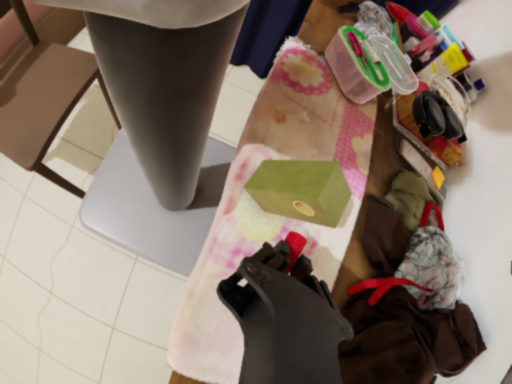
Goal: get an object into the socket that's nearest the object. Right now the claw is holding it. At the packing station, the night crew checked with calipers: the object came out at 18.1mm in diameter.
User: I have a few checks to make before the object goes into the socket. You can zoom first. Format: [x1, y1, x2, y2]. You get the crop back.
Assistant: [260, 150, 360, 250]
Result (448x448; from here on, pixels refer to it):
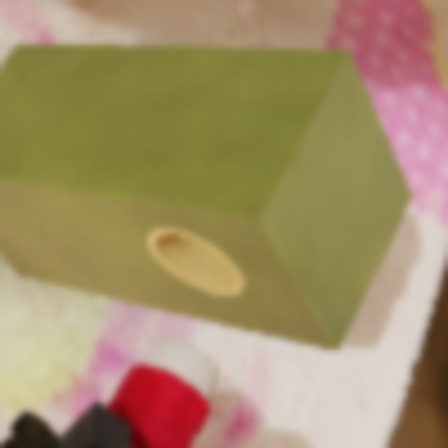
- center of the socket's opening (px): (195, 262)
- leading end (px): (188, 357)
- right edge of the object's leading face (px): (220, 376)
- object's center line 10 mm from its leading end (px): (164, 400)
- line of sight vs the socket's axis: 66°
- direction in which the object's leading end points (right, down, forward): [0.53, -0.76, 0.36]
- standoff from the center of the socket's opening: 20.4 mm
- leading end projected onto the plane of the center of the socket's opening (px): (236, 274)
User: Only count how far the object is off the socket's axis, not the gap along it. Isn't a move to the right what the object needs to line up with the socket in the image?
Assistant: No
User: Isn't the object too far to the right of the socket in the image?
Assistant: Yes
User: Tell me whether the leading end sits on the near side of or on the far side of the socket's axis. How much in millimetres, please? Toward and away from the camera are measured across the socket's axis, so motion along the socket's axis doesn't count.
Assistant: Hard to tell from this view: probably between 9.0 mm to the near side and 1.0 mm to the far side. I'd look again from closer, or from another side.
